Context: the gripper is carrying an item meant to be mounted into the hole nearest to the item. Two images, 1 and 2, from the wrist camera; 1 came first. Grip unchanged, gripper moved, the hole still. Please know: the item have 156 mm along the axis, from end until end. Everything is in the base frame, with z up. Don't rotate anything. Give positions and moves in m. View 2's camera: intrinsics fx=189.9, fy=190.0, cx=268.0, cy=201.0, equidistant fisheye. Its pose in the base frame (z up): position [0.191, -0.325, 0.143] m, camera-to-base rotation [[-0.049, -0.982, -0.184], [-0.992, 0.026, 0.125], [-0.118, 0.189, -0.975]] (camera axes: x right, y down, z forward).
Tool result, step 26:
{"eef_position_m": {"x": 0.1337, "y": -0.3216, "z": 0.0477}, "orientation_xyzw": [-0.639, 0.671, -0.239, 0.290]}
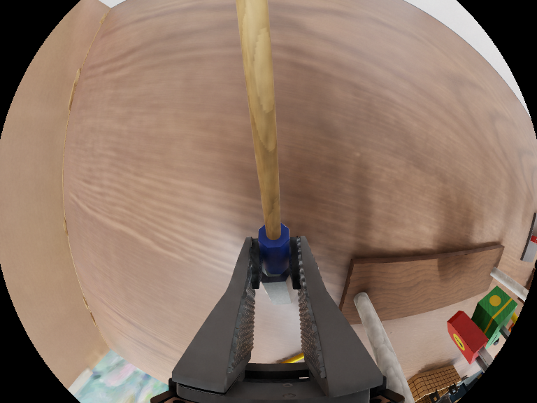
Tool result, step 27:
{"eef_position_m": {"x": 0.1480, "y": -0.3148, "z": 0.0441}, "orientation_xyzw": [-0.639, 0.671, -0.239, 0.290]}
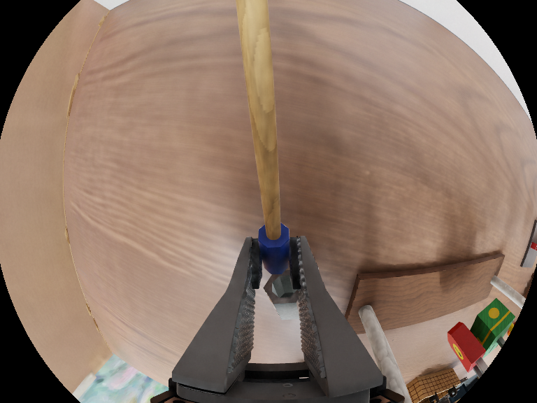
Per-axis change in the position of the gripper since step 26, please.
{"x": 0.0143, "y": 0.0068, "z": -0.0036}

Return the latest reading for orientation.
[-0.639, 0.671, -0.239, 0.290]

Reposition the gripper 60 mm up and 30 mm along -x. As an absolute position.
{"x": 0.1180, "y": -0.3148, "z": 0.1041}
